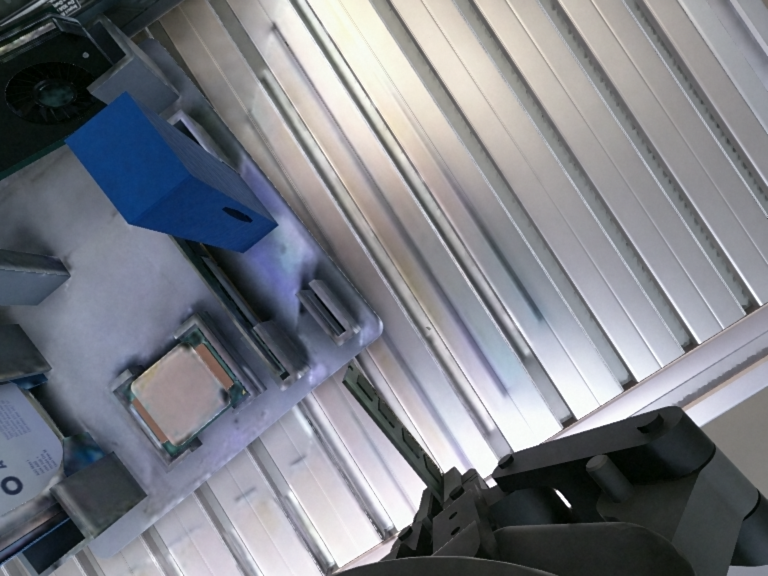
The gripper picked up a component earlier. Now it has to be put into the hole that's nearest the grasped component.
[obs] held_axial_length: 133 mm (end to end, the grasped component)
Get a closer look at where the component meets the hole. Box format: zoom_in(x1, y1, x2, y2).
zoom_in(110, 106, 580, 576)
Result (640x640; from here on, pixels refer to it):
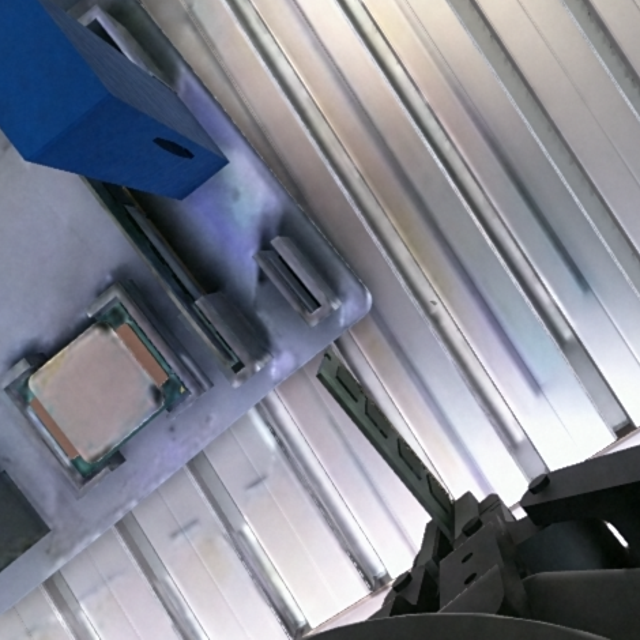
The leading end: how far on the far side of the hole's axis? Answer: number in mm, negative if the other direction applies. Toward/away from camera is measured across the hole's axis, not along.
-20.5
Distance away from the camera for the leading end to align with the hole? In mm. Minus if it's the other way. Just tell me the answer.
20.5
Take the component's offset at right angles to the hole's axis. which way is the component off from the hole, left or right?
left
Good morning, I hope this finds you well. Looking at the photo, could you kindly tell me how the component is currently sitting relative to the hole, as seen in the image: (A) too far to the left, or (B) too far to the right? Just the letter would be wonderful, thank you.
A
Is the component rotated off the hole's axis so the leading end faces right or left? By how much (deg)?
1° left
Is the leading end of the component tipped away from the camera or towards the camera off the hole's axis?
Towards
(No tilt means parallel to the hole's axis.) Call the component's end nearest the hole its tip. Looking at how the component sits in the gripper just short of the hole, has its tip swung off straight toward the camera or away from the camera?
Its tip has swung 3° toward the camera.
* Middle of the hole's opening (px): [175, 149]
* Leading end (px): [323, 359]
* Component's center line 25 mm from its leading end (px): [378, 427]
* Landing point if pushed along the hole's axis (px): [147, 134]
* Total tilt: 3°
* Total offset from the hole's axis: 20.9 mm
